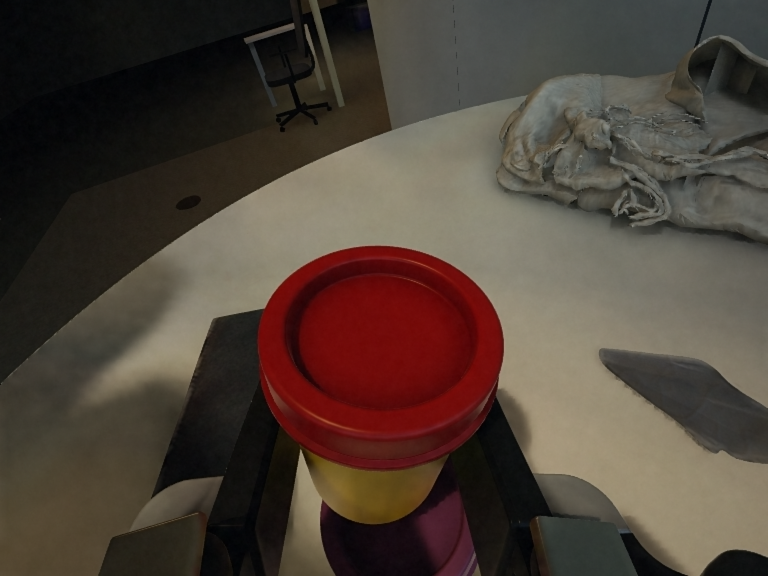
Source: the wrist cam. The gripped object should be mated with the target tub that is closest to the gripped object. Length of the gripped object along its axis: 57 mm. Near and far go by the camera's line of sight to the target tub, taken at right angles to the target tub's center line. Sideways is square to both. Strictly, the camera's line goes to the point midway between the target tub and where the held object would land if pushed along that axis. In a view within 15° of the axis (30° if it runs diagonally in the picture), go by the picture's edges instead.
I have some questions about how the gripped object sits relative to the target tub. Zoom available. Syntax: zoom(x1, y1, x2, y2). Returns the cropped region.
zoom(210, 166, 620, 576)
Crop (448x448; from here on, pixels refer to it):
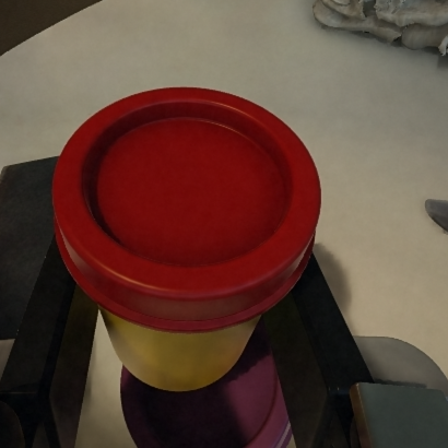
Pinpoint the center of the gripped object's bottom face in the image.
x=179, y=311
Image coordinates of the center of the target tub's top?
x=204, y=369
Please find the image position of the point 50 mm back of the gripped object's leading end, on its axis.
x=186, y=193
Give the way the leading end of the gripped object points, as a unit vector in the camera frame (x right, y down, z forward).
[-0.04, 0.71, 0.70]
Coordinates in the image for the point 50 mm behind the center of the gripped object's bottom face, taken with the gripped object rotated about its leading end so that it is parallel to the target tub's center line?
x=117, y=192
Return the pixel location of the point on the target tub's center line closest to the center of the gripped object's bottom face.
x=192, y=348
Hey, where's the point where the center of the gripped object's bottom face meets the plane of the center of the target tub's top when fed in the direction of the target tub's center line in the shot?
x=191, y=335
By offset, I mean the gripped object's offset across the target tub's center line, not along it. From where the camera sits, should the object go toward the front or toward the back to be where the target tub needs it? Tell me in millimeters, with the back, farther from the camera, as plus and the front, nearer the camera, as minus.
-9.5 mm
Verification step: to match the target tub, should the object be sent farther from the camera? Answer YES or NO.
NO
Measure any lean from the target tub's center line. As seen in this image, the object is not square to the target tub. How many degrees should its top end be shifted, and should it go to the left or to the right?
11.7 degrees, to the left
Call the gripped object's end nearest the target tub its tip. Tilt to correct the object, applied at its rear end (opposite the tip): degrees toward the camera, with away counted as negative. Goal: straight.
-7.8°
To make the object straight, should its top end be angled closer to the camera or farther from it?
It should be angled farther from the camera.
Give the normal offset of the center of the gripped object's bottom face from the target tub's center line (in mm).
9.6 mm
